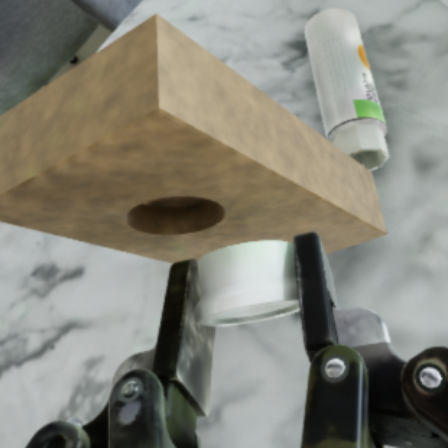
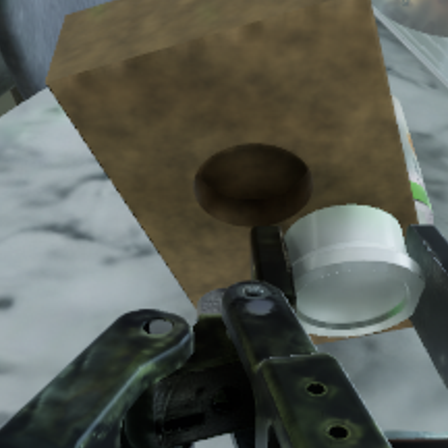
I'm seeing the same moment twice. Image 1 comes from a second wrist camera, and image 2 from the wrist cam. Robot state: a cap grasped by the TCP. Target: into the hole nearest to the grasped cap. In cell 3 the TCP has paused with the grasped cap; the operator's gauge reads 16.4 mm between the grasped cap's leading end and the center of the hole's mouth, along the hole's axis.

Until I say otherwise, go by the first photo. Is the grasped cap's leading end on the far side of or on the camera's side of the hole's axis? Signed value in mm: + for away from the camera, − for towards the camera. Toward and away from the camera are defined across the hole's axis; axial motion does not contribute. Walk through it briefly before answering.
The first photo: leading end at (246, 255), hole at (176, 217)
The second photo: leading end at (341, 240), hole at (253, 188)
Let g be the gap along the axis, d the offset away from the first photo's camera, and s the offset to the right in the first photo
s ≈ 20.2 mm
In the first photo it looks 12.5 mm out along the axis: 0.92 g + 0.38 d - 0.02 s = 12.5
In the second photo it looks 20.9 mm across the axis (right is positive): -0.38 d + 0.92 s = 20.9
Solving: g = 16.5 mm, d = -6.1 mm
=> -6.1
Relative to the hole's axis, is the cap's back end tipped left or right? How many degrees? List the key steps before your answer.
Leading end at (246, 255)
10 mm back along its center line: (251, 289)
If it were straight, that would be at (250, 289)
The difference has a component of 1.7 px right
At about 3.5 px/mm, that's 1.7 / 3.5 = 0.5 mm
Its back end leans asin(0.5 / 10) = 3° that way, so its leading end points left
=> right, 3°
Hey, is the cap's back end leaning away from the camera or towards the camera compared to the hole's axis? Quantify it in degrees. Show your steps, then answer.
If it were straight, the cap would be seen about 72° from end-on
It's seen about 76° from end-on
Its back end leans 76 - 72 = 4° away from the camera, so its leading end points towards the camera
=> away, 4°
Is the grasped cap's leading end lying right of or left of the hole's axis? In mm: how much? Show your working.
Leading end at (246, 255), hole at (176, 217)
Gap along the axis ≈ 16.4 mm
Pushed straight in, it lands at (241, 204)
Its miss has a component of 65.4 px right
Scale that way ≈ 3.23 px/mm
Offset = 65.4 / 3.23 = 20.2 mm
=> right, 20.2 mm
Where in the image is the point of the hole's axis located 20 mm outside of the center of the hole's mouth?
(179, 280)
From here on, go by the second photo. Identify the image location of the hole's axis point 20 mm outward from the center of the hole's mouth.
(255, 248)
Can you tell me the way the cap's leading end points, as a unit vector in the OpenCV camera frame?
[-0.03, -0.77, 0.64]
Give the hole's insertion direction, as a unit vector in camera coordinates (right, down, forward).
[-0.01, -0.72, 0.69]
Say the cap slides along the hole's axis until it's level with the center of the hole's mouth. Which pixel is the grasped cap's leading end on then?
(334, 191)
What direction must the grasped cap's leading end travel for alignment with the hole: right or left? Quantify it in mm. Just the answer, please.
left, 20.6 mm
